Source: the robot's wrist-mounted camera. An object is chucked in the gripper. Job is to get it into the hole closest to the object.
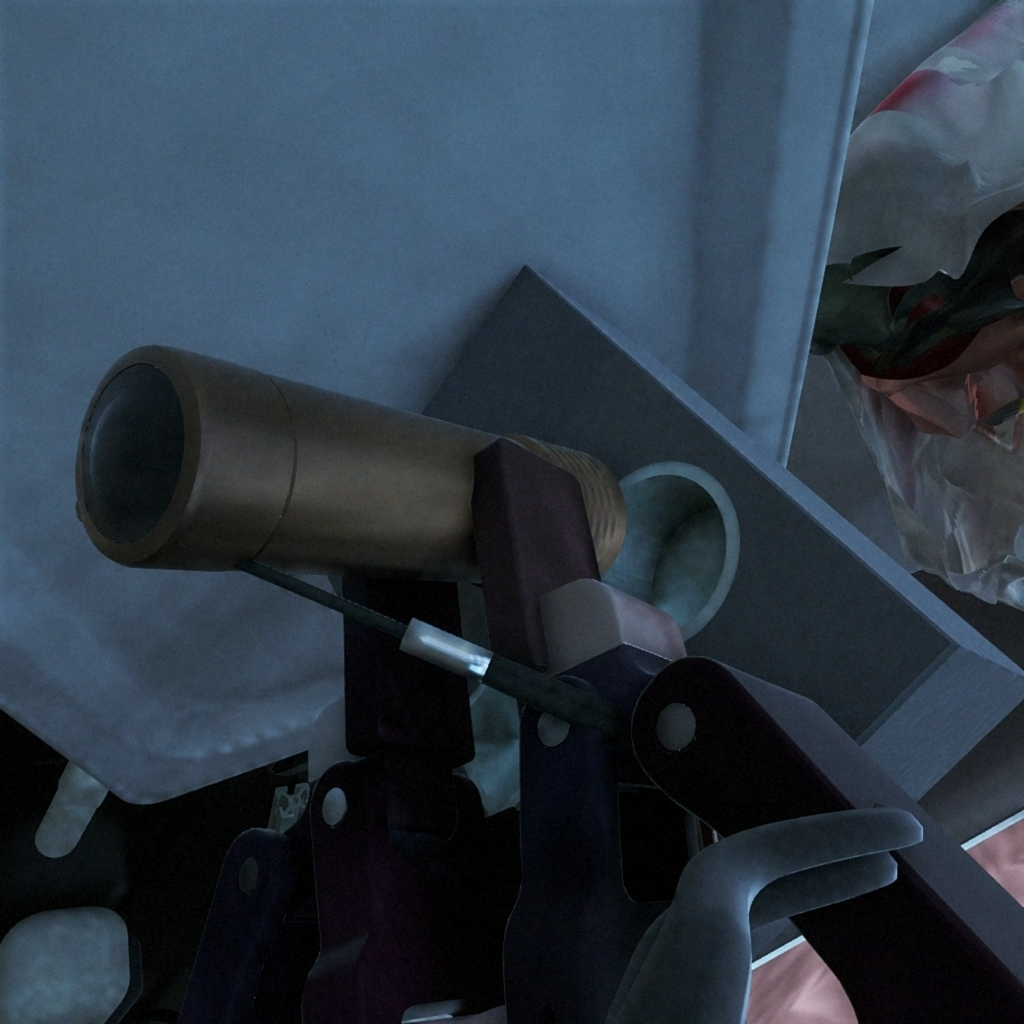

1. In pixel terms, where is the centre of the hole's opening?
(652,554)
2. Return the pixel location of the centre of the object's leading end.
(565,521)
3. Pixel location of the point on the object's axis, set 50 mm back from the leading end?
(385,493)
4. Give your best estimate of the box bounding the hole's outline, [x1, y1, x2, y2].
[586, 474, 726, 638]
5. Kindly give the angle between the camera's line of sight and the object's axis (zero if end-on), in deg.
33 degrees
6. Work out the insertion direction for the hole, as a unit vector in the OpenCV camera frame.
[0.68, 0.27, 0.68]
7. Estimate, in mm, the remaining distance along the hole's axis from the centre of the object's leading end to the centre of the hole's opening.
8.8 mm
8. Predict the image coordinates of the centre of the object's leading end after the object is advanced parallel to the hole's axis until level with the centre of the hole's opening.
(593,533)
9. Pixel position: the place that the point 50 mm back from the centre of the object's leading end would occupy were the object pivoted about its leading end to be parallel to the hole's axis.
(359,437)
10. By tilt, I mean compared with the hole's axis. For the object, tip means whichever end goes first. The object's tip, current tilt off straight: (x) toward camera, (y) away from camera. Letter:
y
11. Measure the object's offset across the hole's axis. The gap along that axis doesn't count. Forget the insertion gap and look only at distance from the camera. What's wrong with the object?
Too far from the camera.
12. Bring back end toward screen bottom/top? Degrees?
Toward screen top, 7°
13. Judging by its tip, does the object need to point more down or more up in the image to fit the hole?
down
